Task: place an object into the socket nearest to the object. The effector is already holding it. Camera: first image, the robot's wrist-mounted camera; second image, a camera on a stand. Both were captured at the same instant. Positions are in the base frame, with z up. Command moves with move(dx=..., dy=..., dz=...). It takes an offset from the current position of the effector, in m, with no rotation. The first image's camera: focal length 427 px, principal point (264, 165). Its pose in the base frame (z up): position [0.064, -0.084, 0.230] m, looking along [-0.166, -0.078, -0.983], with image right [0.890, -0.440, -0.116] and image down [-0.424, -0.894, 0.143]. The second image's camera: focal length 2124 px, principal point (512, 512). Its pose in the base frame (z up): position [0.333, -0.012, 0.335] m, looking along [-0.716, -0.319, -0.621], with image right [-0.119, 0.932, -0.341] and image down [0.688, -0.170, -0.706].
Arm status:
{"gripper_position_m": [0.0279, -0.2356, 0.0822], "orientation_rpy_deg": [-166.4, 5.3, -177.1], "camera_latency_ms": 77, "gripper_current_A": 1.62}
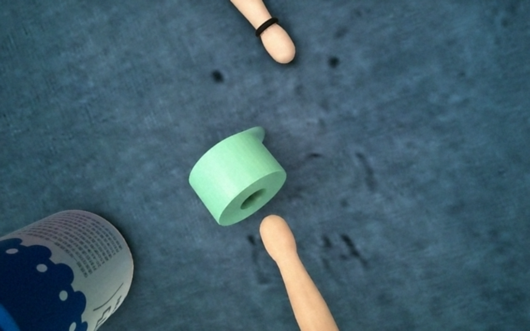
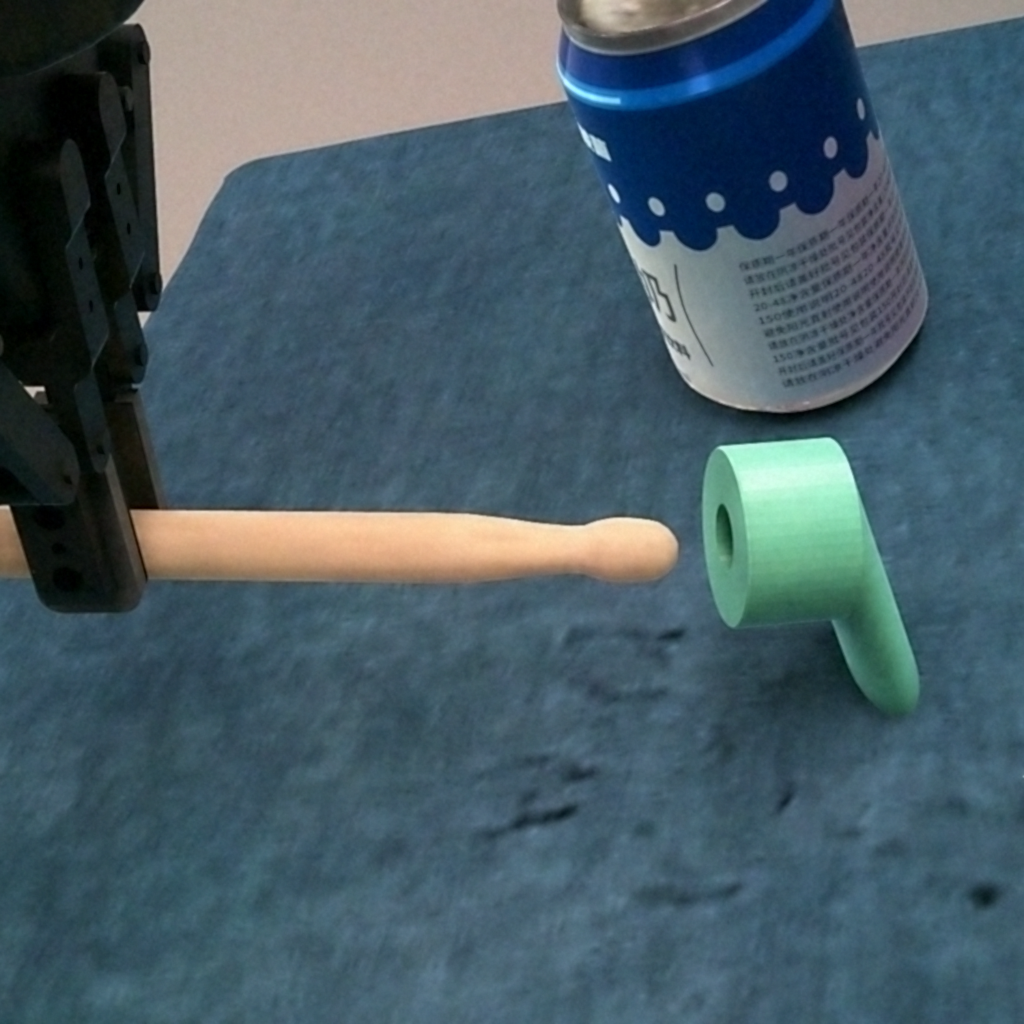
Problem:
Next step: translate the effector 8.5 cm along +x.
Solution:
move(dx=0.0850, dy=0.0000, dz=0.0000)
